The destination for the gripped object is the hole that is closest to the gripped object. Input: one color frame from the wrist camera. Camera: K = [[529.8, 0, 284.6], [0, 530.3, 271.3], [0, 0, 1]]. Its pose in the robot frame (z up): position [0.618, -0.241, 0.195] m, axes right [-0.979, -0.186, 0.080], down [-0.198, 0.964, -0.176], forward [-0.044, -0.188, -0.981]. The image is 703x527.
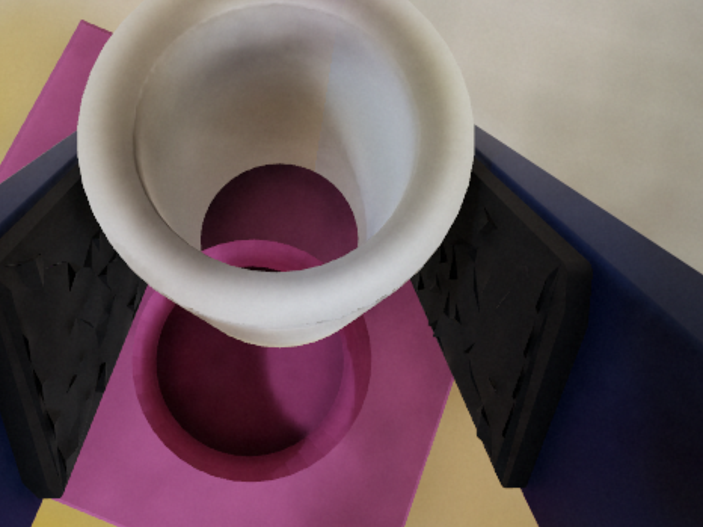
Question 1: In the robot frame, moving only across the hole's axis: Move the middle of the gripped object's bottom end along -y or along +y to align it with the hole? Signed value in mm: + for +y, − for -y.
23.0

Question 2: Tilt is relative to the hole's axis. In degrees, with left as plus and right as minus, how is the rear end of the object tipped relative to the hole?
+4°

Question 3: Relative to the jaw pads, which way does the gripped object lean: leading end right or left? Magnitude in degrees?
0 deg

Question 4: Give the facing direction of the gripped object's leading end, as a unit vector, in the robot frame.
[-0.08, 0.00, -1.00]

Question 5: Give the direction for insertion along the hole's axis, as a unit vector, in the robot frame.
[0.00, 0.00, -1.00]

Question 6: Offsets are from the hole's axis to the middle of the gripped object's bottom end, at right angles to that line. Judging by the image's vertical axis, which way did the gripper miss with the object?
Up

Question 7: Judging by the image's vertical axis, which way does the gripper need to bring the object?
Down

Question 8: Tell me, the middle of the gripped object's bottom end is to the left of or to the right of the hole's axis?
Right

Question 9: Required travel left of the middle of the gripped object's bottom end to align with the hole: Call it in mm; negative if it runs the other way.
4.6
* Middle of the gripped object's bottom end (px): (279, 238)
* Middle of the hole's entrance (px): (253, 356)
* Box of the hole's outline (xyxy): [132, 240, 371, 481]
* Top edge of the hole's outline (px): (255, 239)
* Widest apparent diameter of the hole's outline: 243 px
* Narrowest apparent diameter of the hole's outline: 238 px
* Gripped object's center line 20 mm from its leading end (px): (278, 206)
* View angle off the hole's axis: 2 deg
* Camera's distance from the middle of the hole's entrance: 10.3 cm

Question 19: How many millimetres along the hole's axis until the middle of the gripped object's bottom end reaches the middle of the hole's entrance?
Hard to tell from nearly end-on: probably 0 to 7 mm. A look from the side would help.
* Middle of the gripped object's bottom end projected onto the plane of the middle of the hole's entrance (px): (278, 242)
